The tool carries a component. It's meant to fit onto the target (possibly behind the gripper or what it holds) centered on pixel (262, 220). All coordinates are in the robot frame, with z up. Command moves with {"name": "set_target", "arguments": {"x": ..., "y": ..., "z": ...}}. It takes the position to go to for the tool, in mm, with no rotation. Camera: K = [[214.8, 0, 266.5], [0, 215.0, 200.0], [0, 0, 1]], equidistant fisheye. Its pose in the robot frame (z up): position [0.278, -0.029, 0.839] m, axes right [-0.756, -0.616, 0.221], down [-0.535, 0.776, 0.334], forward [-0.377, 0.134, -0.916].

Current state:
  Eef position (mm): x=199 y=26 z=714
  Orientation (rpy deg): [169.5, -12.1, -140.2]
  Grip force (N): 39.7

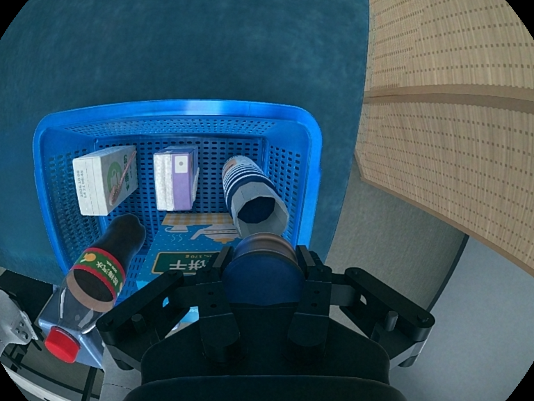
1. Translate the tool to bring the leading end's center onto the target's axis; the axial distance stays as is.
{"name": "set_target", "arguments": {"x": 215, "y": 4, "z": 714}}

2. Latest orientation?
[169.5, -12.1, -140.2]
